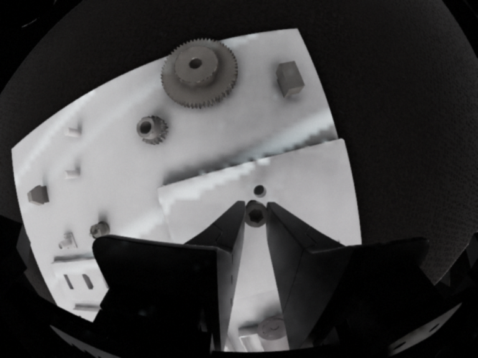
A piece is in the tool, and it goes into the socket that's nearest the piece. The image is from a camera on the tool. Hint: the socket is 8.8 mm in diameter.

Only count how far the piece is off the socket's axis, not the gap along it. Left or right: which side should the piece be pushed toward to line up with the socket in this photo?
right
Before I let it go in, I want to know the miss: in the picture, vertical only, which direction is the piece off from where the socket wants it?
Down
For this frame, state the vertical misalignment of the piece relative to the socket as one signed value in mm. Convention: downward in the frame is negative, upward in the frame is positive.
-8 mm
